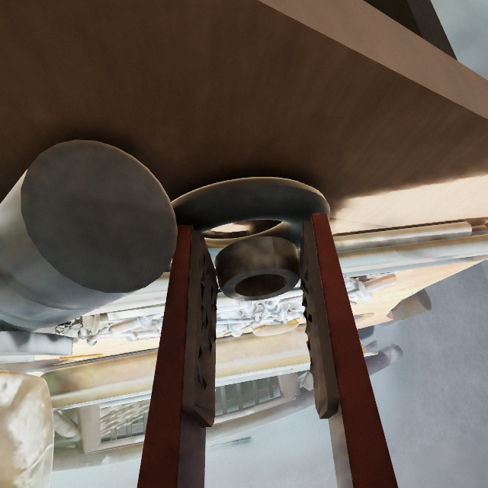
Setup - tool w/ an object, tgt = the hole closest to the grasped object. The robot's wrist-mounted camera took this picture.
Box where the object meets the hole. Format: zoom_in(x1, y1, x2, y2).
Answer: zoom_in(140, 110, 390, 360)
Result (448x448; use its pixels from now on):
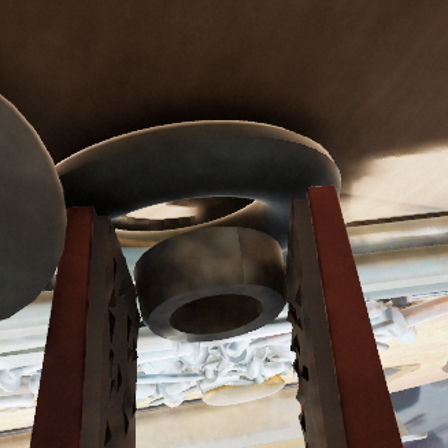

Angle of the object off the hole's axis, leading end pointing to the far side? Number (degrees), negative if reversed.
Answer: +10.8

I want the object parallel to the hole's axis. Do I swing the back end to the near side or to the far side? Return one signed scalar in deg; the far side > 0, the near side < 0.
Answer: +10.8
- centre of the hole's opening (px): [184, 243]
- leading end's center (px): [207, 266]
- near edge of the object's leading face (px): [202, 228]
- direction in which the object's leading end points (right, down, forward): [-0.13, -0.86, 0.50]
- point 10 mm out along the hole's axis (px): [194, 303]
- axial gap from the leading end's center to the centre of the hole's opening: 5.1 mm
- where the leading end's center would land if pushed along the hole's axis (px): [202, 235]
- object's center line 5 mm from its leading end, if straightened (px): [213, 297]
